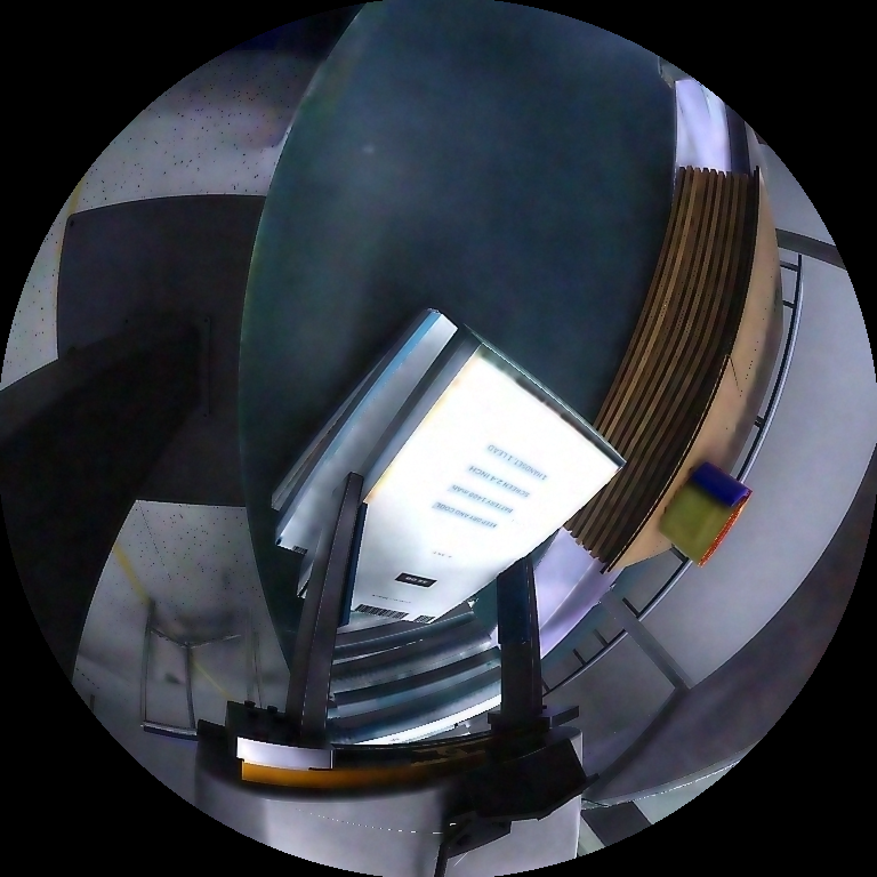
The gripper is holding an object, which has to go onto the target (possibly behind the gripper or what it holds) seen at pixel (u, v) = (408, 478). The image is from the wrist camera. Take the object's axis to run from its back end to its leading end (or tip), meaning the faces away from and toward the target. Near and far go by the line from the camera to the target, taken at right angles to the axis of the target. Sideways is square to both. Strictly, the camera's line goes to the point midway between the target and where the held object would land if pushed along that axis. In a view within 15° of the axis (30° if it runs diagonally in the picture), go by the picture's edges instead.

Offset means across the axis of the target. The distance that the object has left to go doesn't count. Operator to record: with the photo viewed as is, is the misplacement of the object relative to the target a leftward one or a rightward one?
Rightward
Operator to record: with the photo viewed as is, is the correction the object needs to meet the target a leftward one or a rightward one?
Leftward
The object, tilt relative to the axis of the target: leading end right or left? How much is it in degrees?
right, 14°
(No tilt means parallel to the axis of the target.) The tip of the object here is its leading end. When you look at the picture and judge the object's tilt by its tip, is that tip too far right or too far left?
The tip is too far right.
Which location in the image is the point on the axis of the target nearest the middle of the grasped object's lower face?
(425, 511)
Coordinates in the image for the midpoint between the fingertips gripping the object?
(444, 523)
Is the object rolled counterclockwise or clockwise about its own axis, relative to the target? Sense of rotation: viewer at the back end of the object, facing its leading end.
counterclockwise
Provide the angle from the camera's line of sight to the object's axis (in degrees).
48°
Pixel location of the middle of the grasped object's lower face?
(436, 509)
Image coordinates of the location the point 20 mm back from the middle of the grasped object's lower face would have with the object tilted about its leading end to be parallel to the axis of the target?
(453, 537)
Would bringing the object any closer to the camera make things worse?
No
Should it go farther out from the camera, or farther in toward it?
Farther in toward the camera, 2 mm.
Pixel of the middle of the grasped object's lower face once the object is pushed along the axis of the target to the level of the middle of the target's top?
(417, 477)
